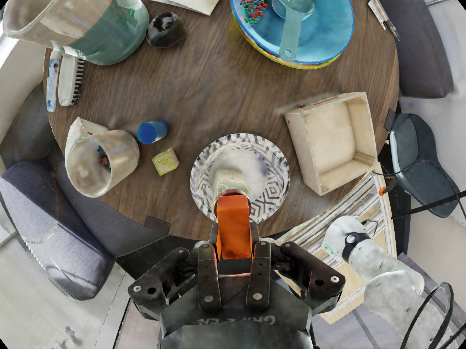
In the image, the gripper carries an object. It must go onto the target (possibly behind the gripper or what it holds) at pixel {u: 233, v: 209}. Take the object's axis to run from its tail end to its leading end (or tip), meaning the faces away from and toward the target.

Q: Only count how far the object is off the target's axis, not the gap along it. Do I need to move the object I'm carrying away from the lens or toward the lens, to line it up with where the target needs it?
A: I need to move it toward the lens.
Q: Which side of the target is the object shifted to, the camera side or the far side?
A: The far side, 3 mm.
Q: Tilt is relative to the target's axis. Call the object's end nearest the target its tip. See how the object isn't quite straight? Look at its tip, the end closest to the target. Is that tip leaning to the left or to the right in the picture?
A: Right
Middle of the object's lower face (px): (234, 220)
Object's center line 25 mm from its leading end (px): (234, 233)
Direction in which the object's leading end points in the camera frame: [-0.01, -0.31, 0.95]
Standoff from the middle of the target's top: 18 mm
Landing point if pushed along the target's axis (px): (232, 212)
